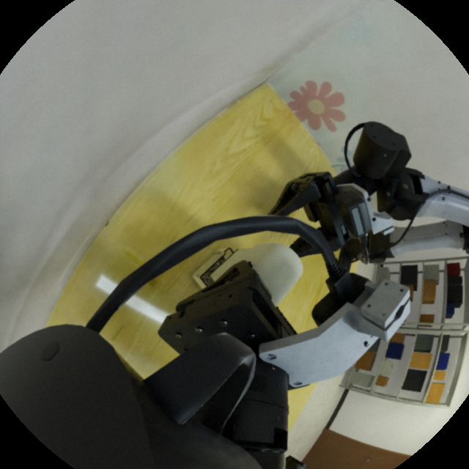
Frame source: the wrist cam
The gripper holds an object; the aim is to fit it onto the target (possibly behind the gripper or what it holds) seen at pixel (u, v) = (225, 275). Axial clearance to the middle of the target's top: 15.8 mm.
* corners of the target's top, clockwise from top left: (198, 275), (230, 246), (248, 274), (220, 303)

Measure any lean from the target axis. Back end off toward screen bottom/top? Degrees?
Toward screen bottom, 1.7°
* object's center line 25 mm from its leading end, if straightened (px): (248, 278)
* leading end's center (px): (235, 276)
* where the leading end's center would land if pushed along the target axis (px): (228, 275)

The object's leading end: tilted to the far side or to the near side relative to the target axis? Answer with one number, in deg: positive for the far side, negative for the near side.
2.3

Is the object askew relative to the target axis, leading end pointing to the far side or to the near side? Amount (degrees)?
2.3° to the far side

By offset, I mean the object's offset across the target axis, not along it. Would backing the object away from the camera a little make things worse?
Yes
